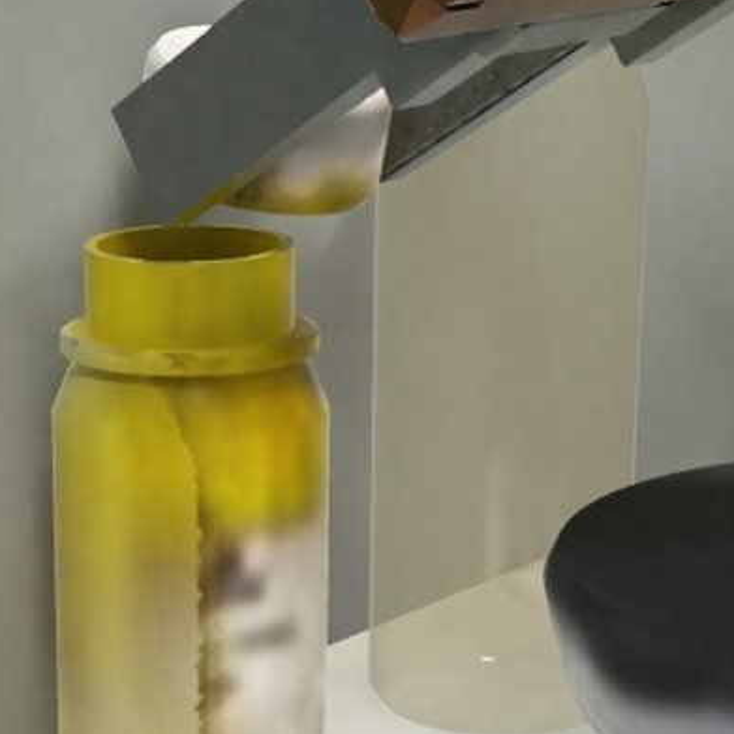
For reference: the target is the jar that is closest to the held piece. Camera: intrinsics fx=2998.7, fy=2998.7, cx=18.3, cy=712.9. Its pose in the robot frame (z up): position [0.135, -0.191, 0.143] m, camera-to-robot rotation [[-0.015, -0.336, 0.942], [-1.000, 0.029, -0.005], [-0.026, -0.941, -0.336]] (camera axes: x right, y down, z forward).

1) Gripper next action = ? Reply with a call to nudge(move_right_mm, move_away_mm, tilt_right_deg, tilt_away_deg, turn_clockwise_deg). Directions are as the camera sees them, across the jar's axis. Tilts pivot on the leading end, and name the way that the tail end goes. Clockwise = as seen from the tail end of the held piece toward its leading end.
nudge(-7.9, -8.9, -11, 9, 0)
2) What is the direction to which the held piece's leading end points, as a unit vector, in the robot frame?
[0.17, 0.17, -0.97]
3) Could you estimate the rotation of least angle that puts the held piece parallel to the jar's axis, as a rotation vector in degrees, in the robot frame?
[-10, 10, 0]
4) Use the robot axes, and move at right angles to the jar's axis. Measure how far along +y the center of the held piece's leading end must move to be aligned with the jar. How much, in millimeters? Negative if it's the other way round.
8.5
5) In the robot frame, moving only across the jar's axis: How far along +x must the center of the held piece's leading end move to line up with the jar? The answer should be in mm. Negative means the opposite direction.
-8.2
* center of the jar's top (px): [188, 243]
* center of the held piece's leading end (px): [252, 171]
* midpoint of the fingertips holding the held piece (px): [265, 141]
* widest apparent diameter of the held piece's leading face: 251 px
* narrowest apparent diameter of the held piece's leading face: 79 px
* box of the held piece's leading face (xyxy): [128, 127, 375, 218]
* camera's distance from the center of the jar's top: 37.5 cm
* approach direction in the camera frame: [0.03, 0.94, 0.34]
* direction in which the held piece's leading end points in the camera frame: [-0.15, 0.86, 0.49]
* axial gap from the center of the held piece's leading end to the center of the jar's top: 7.3 mm
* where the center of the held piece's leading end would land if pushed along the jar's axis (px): [252, 229]
